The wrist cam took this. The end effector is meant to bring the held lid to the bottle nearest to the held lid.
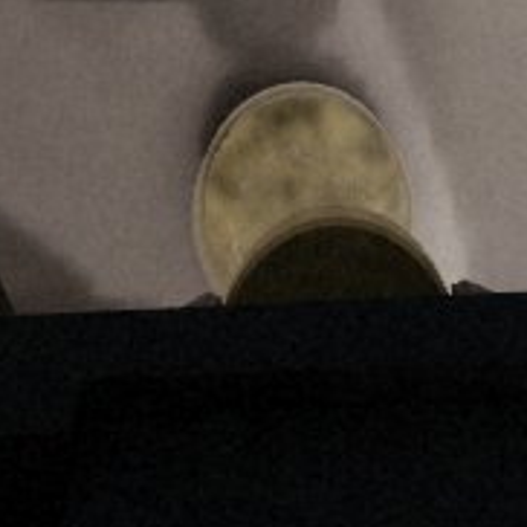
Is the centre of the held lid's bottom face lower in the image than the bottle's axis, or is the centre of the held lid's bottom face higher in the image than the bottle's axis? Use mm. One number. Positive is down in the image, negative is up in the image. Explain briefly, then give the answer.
Leading end at (337, 335), bottle at (306, 240)
Gap along the axis ≈ 28.8 mm
Pushed straight on, it lands at (329, 279)
Its miss has a component of 39.0 px down in the image
Scale that way ≈ 6.01 px/mm
Offset = 39.0 / 6.01 = 6.5 mm
So: +6.5
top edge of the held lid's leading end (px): (336, 203)
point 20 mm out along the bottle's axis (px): (309, 272)
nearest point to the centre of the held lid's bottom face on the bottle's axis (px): (311, 288)
